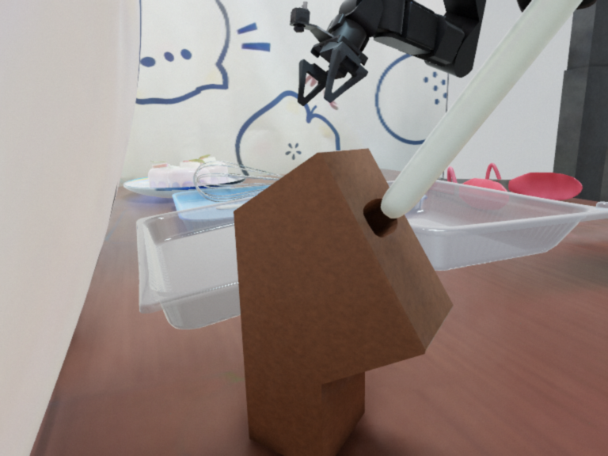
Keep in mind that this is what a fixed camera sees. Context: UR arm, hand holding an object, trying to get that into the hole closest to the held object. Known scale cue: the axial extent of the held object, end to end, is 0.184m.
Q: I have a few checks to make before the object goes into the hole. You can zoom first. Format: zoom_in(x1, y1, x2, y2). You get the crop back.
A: zoom_in(278, 0, 608, 330)
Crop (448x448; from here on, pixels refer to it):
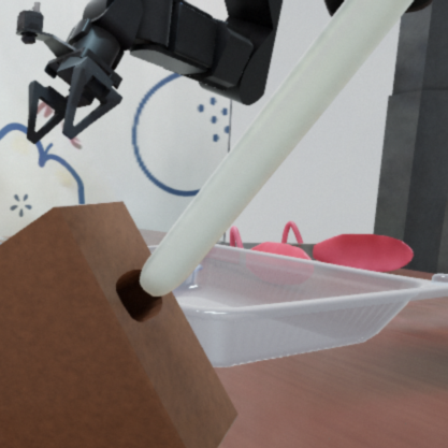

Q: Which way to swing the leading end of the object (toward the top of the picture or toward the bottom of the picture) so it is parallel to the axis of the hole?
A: up

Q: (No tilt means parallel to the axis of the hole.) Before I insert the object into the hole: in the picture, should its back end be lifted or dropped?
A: Dropped

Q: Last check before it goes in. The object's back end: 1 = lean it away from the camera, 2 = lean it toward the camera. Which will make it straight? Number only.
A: 1

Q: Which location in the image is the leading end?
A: (150, 290)

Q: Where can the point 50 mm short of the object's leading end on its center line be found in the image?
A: (324, 65)

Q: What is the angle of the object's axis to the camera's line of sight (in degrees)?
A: 68 degrees

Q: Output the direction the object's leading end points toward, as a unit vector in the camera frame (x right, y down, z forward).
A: [-0.47, 0.72, 0.51]

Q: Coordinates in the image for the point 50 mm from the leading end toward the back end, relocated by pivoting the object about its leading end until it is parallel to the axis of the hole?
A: (409, 154)

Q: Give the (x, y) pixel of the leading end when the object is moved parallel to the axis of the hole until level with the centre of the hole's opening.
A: (138, 297)

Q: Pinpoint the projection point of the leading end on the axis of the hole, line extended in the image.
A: (153, 288)
